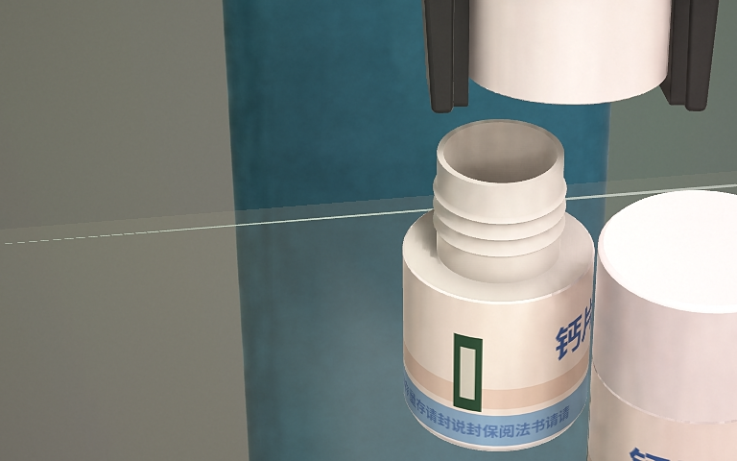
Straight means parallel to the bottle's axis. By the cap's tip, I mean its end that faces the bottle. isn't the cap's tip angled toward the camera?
yes
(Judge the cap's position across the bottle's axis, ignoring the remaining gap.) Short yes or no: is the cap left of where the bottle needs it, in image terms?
No
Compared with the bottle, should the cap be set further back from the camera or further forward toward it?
Further back
